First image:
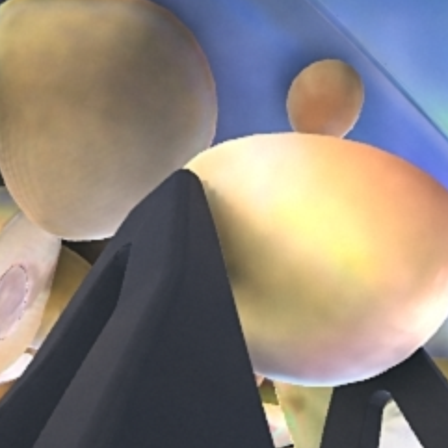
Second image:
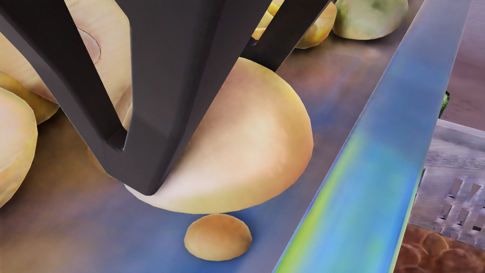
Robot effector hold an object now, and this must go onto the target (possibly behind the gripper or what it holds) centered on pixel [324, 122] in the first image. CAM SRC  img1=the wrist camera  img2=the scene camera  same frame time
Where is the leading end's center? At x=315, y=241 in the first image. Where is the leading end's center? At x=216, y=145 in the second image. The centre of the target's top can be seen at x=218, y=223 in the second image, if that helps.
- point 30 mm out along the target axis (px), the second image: x=216, y=156
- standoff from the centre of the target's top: 34.1 mm
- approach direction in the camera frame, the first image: [0.08, -0.72, 0.69]
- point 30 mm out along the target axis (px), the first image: x=318, y=223
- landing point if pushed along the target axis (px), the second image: x=217, y=222
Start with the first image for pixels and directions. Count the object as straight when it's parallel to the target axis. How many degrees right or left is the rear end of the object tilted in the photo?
5° left.
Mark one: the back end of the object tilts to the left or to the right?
left
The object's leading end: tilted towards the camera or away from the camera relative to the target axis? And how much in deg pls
6° towards
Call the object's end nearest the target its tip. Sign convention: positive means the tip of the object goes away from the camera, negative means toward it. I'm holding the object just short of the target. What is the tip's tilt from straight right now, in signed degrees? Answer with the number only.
-6
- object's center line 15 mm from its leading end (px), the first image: x=303, y=315
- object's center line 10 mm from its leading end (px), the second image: x=211, y=116
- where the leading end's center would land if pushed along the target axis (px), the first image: x=322, y=122
